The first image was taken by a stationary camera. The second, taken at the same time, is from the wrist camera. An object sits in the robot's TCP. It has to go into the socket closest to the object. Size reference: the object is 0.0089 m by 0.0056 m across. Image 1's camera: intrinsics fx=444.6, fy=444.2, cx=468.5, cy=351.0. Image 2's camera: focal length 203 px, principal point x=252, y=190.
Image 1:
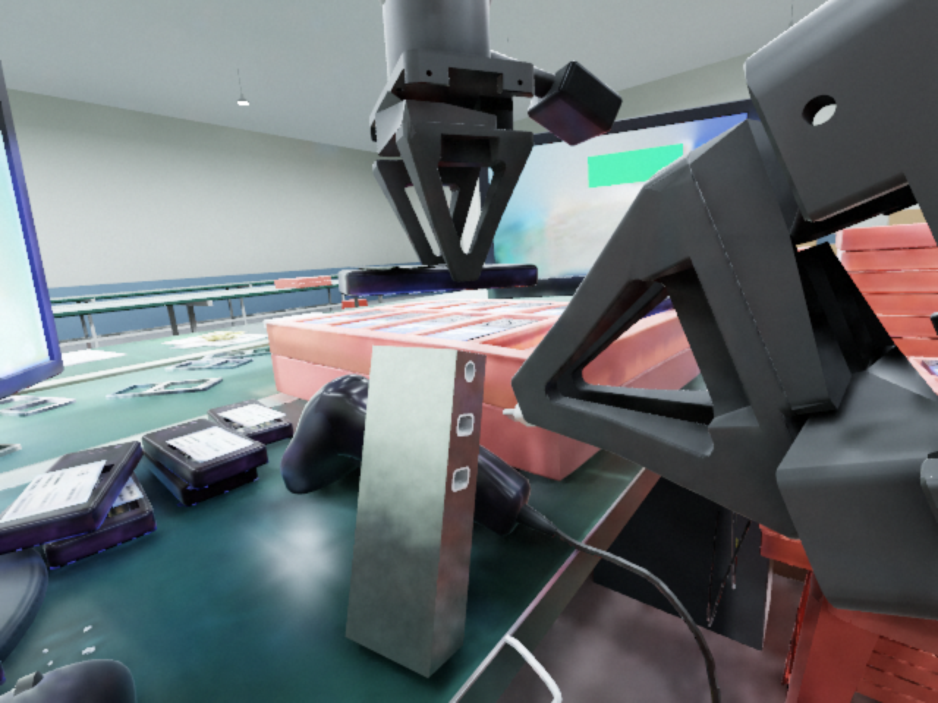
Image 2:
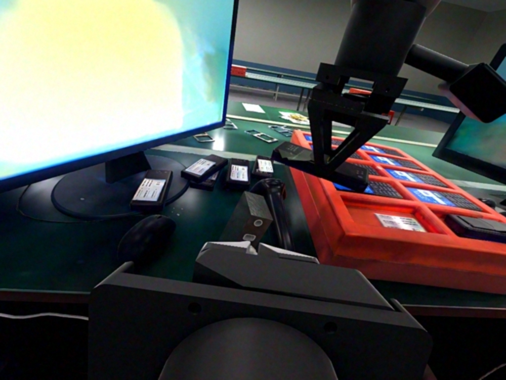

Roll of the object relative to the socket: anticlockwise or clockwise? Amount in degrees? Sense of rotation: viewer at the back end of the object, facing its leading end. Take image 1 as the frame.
Clockwise, 25 deg
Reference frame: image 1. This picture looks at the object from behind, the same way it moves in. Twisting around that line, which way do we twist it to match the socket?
Counterclockwise.
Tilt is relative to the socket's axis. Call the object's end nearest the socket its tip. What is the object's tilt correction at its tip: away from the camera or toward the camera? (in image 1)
The tip needs 20° toward the camera.
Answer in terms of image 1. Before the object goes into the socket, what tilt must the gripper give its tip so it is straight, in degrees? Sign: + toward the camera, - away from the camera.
+20°
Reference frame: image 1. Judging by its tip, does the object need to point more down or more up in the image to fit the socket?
up
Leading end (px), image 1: x=508, y=415
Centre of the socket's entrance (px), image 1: x=465, y=424
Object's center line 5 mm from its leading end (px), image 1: x=519, y=415
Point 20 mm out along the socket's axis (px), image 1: x=516, y=432
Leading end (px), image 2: x=252, y=248
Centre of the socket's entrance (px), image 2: x=249, y=237
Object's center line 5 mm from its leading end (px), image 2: x=252, y=251
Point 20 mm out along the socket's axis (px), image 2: x=253, y=254
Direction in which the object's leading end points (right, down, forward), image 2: [0.03, -0.32, 0.95]
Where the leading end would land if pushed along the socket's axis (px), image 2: x=249, y=233
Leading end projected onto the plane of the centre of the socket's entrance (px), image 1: x=462, y=409
